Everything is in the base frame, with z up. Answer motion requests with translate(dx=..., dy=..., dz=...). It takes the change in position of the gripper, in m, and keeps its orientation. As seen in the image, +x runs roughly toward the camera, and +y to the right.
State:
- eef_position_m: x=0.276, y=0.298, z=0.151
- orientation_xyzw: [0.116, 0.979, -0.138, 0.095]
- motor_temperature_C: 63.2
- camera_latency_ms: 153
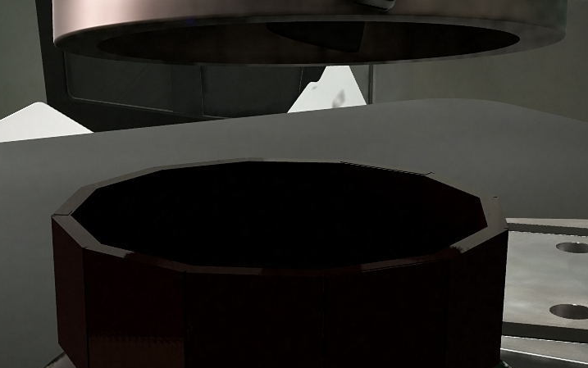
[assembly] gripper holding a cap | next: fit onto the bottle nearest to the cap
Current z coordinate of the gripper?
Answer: 0.151

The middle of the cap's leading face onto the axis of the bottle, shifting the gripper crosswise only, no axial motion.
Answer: translate(dx=0.007, dy=-0.004, dz=0.000)

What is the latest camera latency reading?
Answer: 153 ms
